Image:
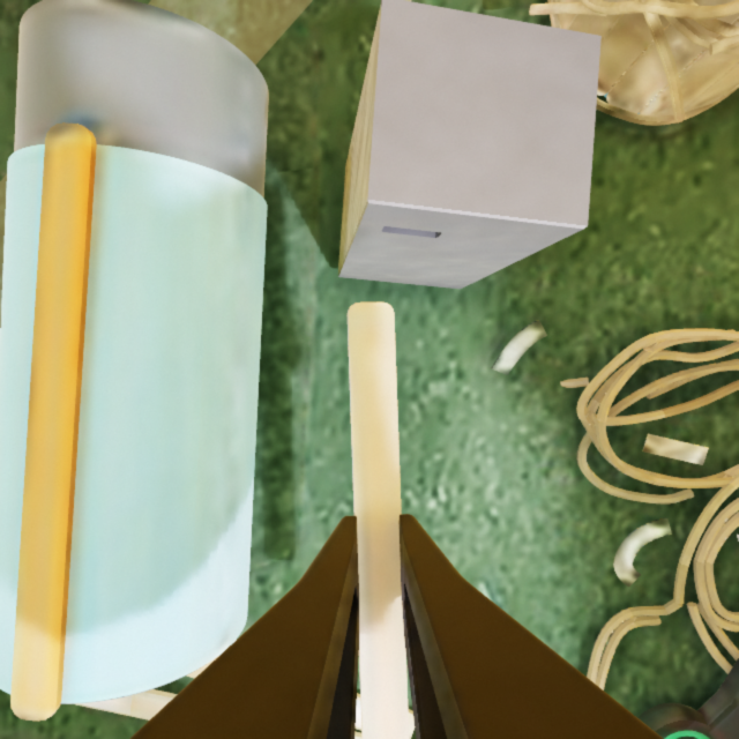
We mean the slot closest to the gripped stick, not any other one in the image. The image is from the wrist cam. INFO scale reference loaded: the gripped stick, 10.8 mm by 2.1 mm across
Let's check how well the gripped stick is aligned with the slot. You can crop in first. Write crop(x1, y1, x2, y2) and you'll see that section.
crop(250, 200, 540, 490)
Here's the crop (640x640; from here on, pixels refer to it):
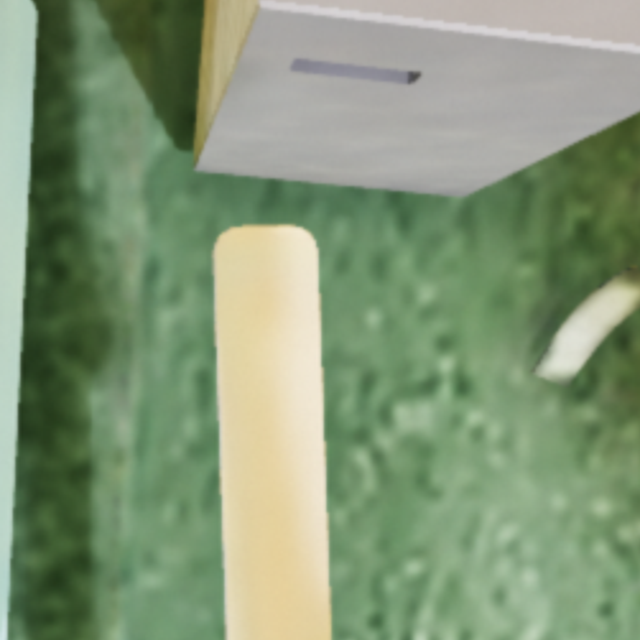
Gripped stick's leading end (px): (264, 227)
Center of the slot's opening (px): (355, 71)
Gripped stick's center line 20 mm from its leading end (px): (271, 418)
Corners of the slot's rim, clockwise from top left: (294, 58), (424, 73), (411, 84), (287, 70)
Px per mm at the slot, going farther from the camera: 2.9
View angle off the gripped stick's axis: 82.2°
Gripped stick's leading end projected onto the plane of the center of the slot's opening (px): (275, 73)
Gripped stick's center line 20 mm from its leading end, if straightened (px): (250, 418)

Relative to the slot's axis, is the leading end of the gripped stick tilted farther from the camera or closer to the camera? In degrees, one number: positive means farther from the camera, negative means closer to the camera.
-0.4

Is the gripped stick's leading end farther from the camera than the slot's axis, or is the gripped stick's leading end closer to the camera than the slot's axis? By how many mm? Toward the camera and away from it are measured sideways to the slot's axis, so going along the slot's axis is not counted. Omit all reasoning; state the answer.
2 mm farther

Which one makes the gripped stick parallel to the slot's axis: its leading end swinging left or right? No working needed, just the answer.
Right
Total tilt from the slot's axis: 6.1°
